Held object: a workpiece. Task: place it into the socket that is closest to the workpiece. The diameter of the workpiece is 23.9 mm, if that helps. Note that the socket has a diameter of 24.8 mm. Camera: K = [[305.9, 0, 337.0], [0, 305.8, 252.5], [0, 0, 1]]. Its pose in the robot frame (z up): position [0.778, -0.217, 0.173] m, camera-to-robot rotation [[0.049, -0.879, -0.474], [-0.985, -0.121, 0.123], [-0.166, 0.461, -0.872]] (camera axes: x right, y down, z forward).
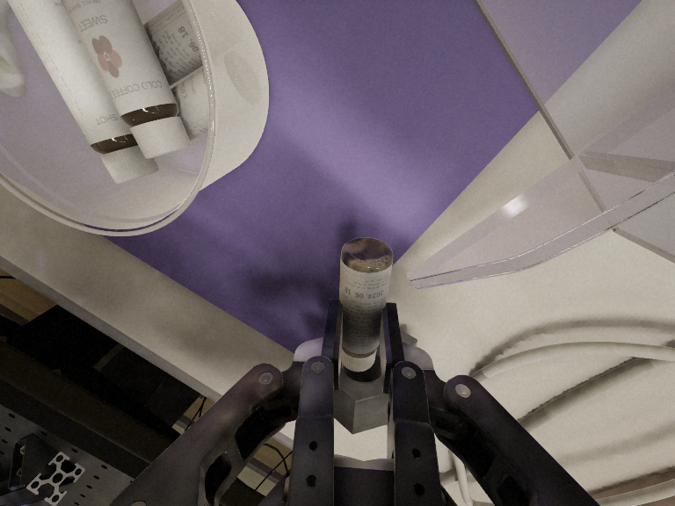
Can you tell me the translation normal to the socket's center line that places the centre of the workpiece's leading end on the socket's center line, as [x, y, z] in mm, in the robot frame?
[0.1, -3.6, 1.9]
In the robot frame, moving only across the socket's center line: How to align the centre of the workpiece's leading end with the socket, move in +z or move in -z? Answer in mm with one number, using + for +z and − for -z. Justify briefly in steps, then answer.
Move right ≈ 3.6 mm, along [0.02, -1.00, -0.03]
Move away from the camera ≈ -2.0 mm, along [0.00, 0.03, -1.00]
z: 3.6 × -0.03 + -2.0 × -1.0 = 1.9 mm
=> 1.9
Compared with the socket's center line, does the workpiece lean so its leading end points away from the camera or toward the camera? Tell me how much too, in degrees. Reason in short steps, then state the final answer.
If it were straight, the workpiece would be seen about 43° from end-on
It's seen about 36° from end-on
Its rear end leans 43 - 36 = 7° toward the camera, so its leading end points away from the camera
=> away, 7°
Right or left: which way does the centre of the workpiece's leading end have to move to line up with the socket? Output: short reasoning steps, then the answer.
Leading end at (357, 356), socket at (362, 364)
Gap along the axis ≈ 3.8 mm
Pushed straight in, it lands at (356, 361)
Its miss has a component of 6.0 px left
Scale that way ≈ 1.68 px/mm
Offset = 6.0 / 1.68 = 3.6 mm
=> right
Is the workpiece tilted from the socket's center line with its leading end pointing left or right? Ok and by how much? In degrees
0°
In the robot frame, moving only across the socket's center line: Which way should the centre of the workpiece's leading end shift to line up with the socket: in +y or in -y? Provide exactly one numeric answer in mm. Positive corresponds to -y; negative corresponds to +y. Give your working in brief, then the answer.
Move right ≈ 3.6 mm, along [0.02, -1.00, -0.03]
Move away from the camera ≈ -2.0 mm, along [0.00, 0.03, -1.00]
y: 3.6 × -1.0 + -2.0 × 0.03 = -3.7 mm
=> 3.7
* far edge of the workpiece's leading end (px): (358, 342)
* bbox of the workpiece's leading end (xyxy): [339, 342, 374, 372]
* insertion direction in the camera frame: [-0.03, 0.88, 0.47]
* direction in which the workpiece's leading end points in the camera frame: [-0.02, 0.82, 0.58]
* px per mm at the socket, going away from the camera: 1.3
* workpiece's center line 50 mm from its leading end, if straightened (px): (363, 287)
